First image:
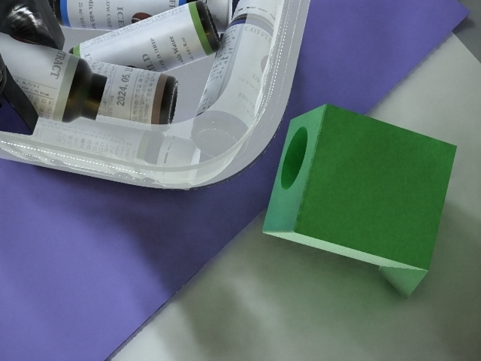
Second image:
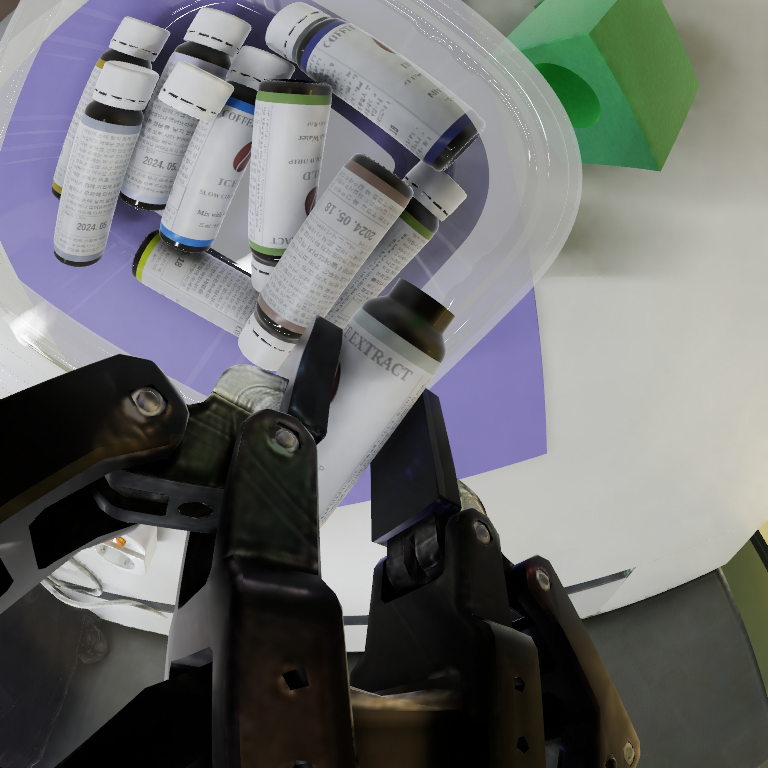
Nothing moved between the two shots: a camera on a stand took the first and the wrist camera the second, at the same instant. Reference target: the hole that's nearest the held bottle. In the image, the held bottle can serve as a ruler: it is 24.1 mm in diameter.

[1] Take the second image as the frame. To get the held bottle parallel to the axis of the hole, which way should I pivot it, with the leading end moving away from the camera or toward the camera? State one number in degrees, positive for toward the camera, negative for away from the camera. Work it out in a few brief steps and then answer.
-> If it were straight, the held bottle would be seen about 84° from end-on
It's seen about 86° from end-on
Its rear end leans 86 - 84 = 2° away from the camera, so its leading end points toward the camera
=> -2
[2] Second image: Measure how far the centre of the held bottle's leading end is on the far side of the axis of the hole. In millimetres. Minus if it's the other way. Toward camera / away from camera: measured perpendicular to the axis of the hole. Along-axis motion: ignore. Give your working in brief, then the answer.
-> The second image: leading end at (427, 297), hole at (561, 96)
The first image: leading end at (101, 98), hole at (293, 158)
Let g be the gap along the axis, d the offset away from the second image's camera, and s the offset to the right in the second image
s ≈ 2.3 mm
In the second image it looks 53.8 mm out along the axis: 0.75 g + 0.66 d - 0.01 s = 53.8
In the first image it looks 0.0 mm across the axis (down is positive): 0.69 d + 0.73 s = 0.0
Solving: g = 73.9 mm, d = -2.4 mm
=> -2.4
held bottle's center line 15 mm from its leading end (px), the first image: (58, 86)
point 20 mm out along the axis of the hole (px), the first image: (244, 142)
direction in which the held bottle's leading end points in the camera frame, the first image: [0.94, 0.27, 0.21]
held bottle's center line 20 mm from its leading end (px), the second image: (379, 365)
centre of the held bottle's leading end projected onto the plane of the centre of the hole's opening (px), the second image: (570, 97)
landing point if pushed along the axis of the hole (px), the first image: (296, 159)
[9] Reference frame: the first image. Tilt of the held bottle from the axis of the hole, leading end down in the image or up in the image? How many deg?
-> 1° up
